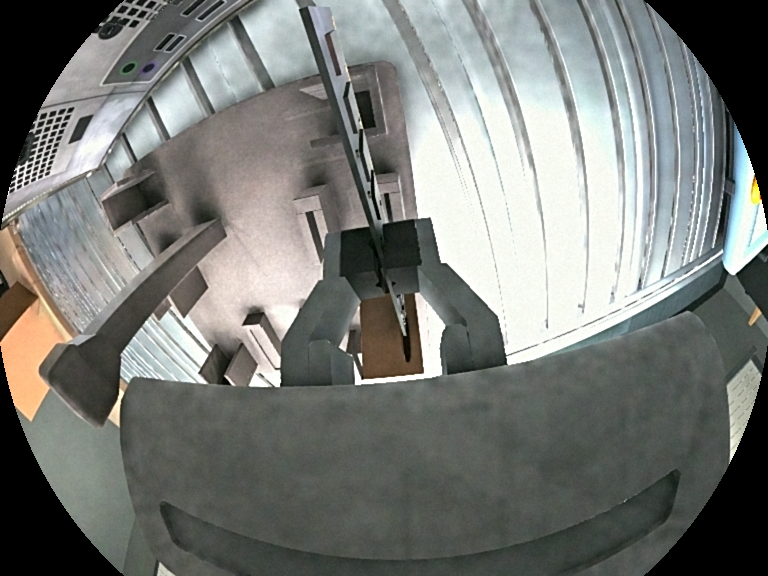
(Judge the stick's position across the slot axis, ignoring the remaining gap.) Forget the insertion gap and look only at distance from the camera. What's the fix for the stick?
Move it toward the camera.
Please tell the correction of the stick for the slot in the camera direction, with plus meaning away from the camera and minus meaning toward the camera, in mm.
-12.1 mm
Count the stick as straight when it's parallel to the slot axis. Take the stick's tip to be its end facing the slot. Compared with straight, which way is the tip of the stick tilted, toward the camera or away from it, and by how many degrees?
Toward the camera, 5°
